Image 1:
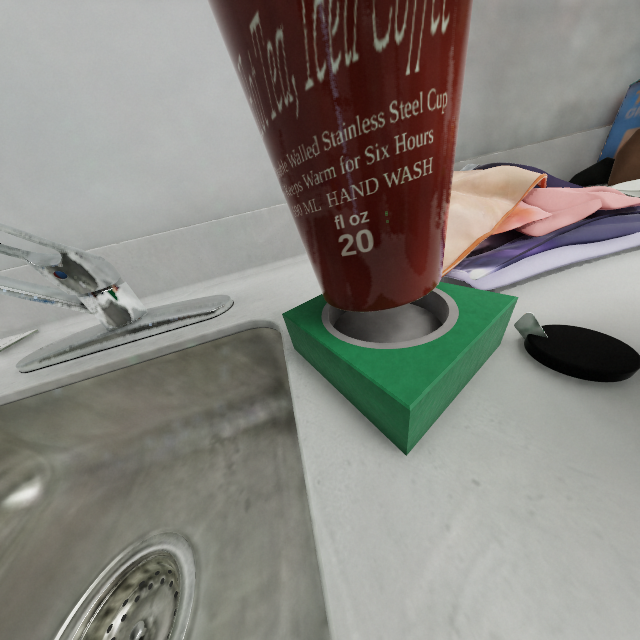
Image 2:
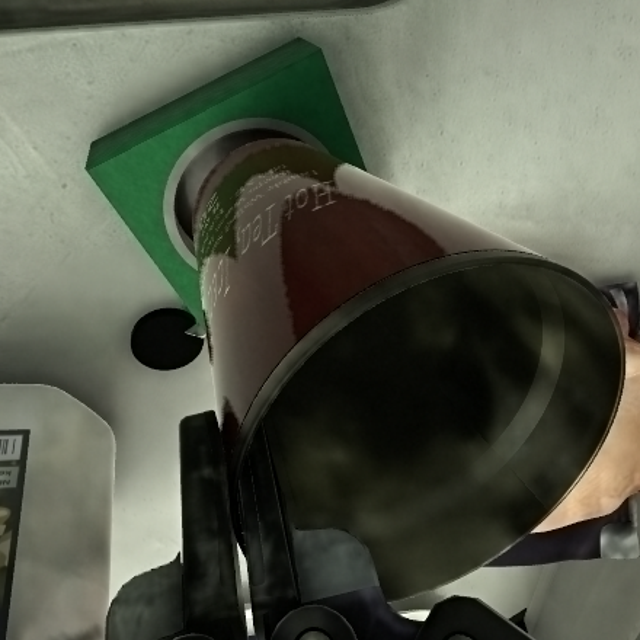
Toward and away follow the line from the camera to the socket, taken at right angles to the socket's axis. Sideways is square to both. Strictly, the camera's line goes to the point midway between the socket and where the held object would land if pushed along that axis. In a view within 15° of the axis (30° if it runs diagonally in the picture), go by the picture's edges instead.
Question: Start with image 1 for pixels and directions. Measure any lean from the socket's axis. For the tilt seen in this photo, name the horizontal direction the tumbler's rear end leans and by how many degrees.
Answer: Left, 5°

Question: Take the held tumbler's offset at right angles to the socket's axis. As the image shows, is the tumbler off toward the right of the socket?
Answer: No

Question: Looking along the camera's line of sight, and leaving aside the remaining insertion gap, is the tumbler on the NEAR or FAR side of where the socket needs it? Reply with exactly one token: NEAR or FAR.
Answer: FAR

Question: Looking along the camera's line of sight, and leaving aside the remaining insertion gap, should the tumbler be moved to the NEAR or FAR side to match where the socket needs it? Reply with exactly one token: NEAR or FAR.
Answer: NEAR

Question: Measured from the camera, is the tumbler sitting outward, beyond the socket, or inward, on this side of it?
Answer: Outward
